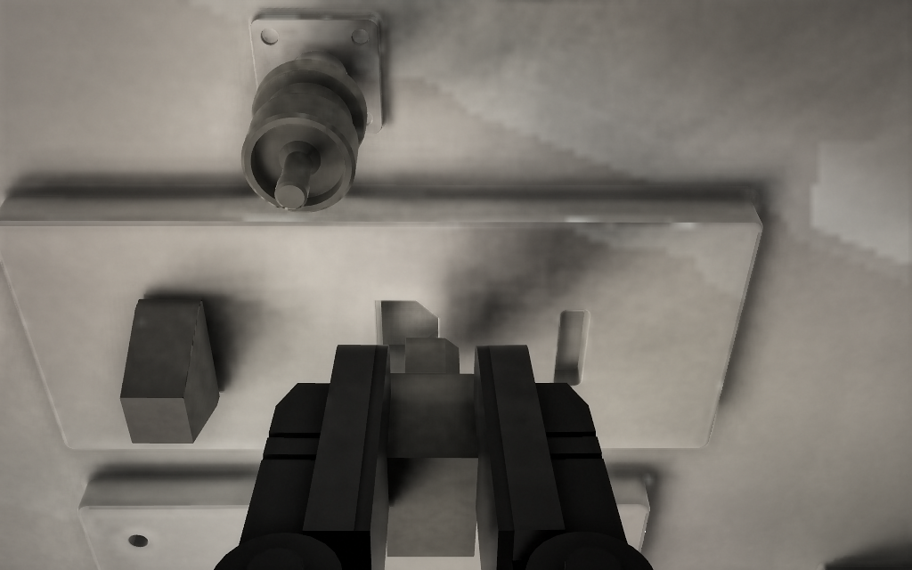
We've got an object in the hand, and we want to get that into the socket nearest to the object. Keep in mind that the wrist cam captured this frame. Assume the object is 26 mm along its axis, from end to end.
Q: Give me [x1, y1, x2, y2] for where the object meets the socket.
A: [290, 240, 600, 550]
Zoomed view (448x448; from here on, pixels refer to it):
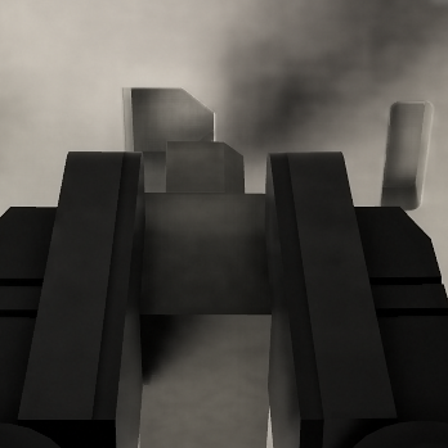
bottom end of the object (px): (204, 198)
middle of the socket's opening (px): (170, 152)
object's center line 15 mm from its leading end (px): (204, 302)
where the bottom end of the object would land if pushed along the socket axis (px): (204, 145)
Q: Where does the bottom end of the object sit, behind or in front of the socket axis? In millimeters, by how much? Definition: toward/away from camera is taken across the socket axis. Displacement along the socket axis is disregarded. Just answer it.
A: 1 mm in front
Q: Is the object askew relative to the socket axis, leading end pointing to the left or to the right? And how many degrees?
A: 1° left
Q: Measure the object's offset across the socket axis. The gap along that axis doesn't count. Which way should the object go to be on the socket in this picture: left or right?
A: left
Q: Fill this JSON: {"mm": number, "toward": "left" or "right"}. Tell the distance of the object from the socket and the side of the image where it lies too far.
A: {"mm": 4, "toward": "right"}
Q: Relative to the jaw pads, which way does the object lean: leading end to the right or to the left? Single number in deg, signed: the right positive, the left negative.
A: 0
